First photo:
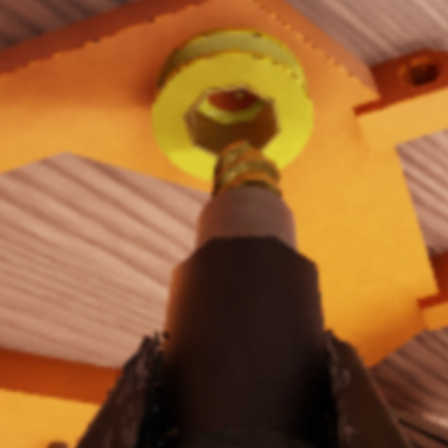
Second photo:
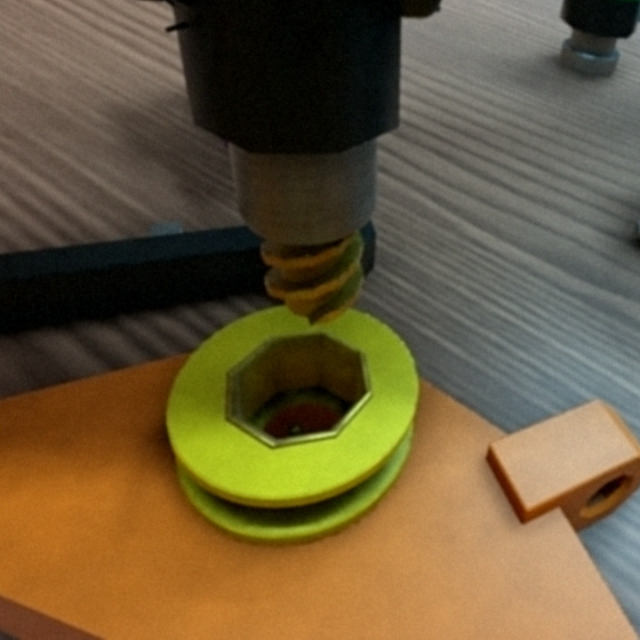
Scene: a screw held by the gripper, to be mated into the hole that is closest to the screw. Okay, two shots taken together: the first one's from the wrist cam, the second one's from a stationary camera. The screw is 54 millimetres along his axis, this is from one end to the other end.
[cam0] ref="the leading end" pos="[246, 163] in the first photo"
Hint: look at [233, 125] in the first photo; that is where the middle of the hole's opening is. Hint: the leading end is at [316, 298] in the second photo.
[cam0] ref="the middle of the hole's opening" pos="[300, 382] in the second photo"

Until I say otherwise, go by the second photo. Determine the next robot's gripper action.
Swing the screw's rear end 3 deg right and 3 deg towards the camera, pivoting on its leading end. Shift the screw 2.4 mm left and 2.0 mm towards the camera. Then guide it straight in.
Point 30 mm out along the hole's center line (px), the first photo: [238, 236]
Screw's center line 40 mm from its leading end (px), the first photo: [245, 364]
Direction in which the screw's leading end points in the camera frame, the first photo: [-0.02, -0.52, 0.85]
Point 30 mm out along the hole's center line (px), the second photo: [295, 216]
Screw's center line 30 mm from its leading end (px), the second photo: [302, 92]
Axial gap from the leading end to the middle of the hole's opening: 14.5 mm
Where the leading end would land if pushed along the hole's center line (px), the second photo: [317, 369]
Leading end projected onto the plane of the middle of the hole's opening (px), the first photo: [243, 116]
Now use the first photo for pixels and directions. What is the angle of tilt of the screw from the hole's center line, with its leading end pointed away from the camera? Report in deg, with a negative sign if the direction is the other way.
+2
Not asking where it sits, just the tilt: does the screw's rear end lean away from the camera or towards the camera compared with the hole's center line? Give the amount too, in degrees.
Towards, 2 deg
